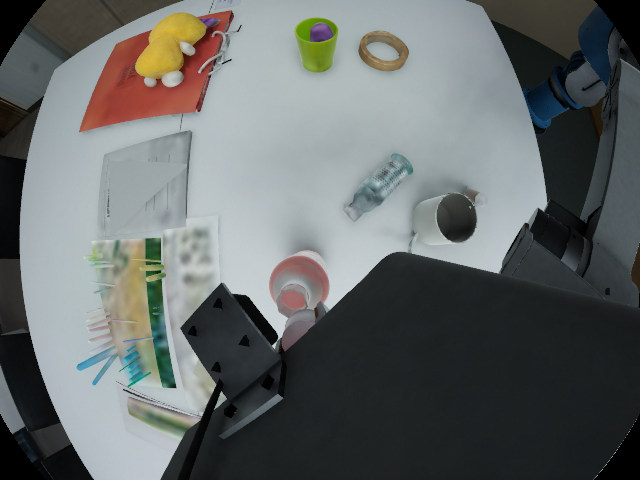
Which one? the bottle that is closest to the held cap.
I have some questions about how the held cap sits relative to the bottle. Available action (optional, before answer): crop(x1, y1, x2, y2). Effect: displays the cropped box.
crop(230, 250, 360, 380)
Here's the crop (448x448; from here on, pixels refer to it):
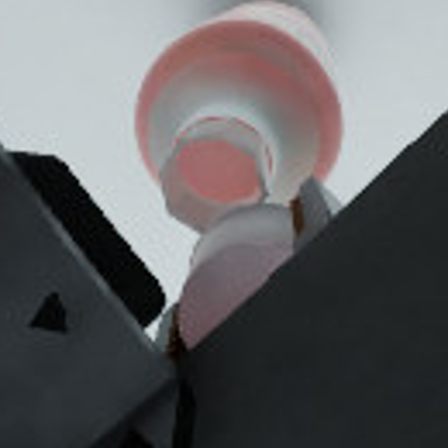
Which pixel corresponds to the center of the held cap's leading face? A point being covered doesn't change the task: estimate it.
(266, 278)
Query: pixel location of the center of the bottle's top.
(212, 184)
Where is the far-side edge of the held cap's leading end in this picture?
(247, 346)
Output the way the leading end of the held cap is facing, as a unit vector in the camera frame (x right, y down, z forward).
[0.00, 0.02, 1.00]
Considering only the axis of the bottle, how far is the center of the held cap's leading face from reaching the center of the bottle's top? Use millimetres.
Unclear from this far: probably 3 to 23 mm. A closer look would help.
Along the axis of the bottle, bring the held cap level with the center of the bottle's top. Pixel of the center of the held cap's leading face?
(270, 248)
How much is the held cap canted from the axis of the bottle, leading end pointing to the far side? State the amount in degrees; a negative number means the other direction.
1
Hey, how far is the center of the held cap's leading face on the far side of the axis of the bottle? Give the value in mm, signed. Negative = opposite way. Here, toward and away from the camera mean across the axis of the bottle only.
10.8
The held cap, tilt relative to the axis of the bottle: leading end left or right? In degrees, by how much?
0°
